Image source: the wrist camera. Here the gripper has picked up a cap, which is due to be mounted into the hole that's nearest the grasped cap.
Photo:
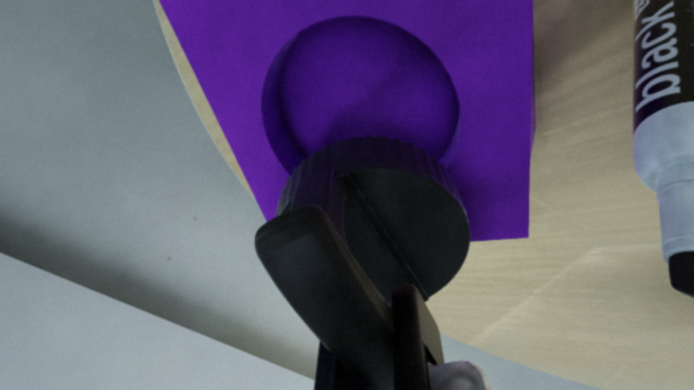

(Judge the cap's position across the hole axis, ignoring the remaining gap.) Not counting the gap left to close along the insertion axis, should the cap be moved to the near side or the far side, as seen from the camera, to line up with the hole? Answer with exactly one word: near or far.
near
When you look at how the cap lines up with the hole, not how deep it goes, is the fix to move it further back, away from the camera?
No
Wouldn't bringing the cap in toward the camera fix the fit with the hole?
Yes
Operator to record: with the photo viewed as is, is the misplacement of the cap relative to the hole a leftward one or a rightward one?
Rightward
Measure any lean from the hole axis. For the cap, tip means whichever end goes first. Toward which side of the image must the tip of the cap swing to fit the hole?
Right
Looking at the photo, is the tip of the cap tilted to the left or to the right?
To the left.
